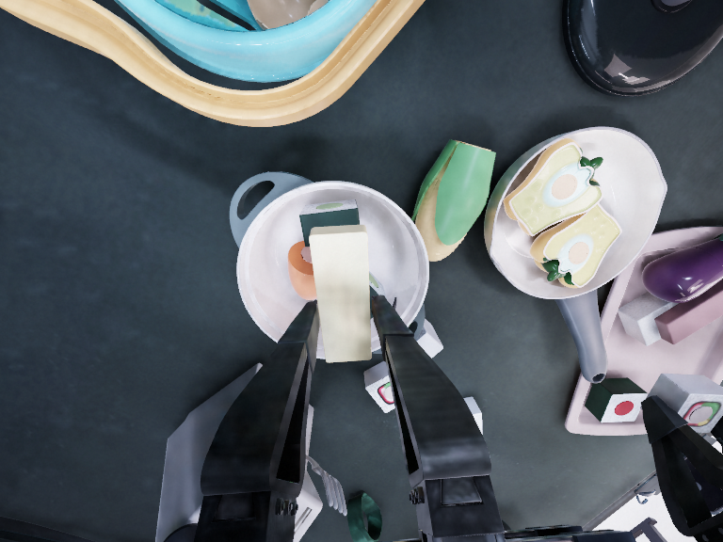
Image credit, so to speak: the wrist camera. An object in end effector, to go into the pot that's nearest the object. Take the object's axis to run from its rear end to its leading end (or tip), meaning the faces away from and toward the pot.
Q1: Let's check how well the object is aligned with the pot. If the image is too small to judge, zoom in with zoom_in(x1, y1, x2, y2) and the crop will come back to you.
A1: zoom_in(200, 80, 550, 430)
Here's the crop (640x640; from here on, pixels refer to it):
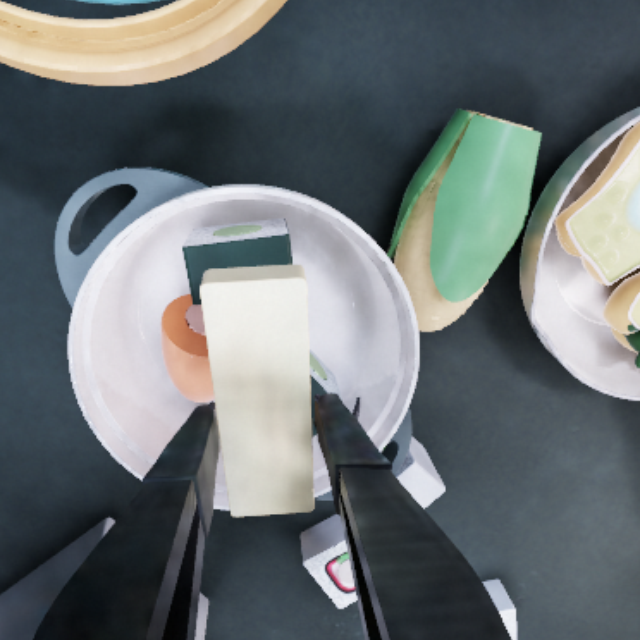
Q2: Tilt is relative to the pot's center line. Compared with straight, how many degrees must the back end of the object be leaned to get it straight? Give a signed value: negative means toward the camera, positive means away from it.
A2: -7°
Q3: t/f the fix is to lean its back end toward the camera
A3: true
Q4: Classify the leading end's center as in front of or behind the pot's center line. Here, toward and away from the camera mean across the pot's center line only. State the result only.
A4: in front
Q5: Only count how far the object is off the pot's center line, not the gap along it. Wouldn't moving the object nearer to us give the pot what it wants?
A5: No
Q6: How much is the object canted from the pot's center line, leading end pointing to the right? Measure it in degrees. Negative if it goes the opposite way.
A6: 1
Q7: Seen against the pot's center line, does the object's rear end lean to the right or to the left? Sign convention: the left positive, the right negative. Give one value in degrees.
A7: 1
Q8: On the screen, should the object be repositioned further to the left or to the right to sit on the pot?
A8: It should be repositioned further to the left.
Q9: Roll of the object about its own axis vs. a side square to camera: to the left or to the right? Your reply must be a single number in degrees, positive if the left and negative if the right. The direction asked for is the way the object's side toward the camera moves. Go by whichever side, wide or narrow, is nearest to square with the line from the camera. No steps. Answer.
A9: 4
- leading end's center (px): [264, 392]
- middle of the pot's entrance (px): [248, 368]
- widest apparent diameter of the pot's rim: 342 px
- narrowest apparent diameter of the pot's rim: 313 px
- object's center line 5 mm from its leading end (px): [264, 402]
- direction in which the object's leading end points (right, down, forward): [-0.05, -0.48, 0.88]
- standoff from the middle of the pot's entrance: 28.2 mm
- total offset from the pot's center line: 6.8 mm
